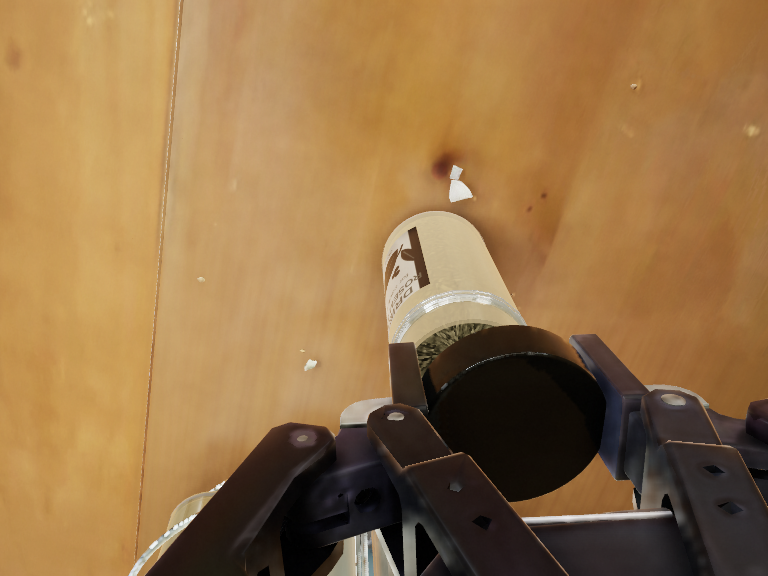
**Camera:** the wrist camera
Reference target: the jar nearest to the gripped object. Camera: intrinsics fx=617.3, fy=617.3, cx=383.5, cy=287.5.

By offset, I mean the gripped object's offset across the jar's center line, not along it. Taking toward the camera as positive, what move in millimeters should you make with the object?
-3.8 mm
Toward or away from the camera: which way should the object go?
Away from the camera
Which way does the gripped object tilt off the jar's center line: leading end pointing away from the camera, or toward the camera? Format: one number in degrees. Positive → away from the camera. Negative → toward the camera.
-1
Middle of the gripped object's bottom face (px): (502, 401)
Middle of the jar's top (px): (468, 380)
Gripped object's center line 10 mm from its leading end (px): (512, 427)
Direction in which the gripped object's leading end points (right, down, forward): [-0.06, -0.44, 0.89]
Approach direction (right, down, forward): [-0.04, -0.43, 0.90]
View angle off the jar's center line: 35°
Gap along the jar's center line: 18.2 mm
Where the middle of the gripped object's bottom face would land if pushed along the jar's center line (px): (489, 362)
